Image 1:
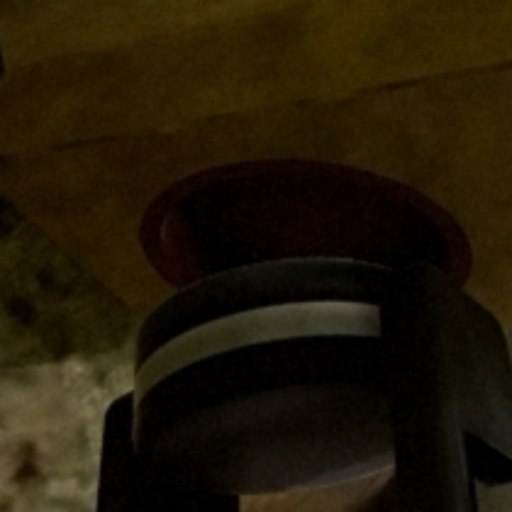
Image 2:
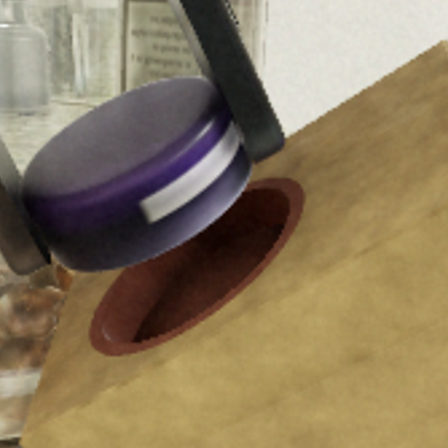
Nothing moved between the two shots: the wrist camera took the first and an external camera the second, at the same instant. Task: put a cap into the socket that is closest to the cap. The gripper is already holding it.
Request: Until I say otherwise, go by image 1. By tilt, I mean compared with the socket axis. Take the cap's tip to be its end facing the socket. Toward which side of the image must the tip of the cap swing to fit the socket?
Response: Right
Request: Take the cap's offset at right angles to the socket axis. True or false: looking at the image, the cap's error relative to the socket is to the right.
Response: False
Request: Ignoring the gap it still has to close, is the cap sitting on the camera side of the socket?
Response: Yes
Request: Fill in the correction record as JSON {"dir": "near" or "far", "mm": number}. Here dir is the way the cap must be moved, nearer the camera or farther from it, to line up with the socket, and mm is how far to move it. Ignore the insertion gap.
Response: {"dir": "far", "mm": 1.9}
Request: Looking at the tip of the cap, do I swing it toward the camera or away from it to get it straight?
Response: Toward
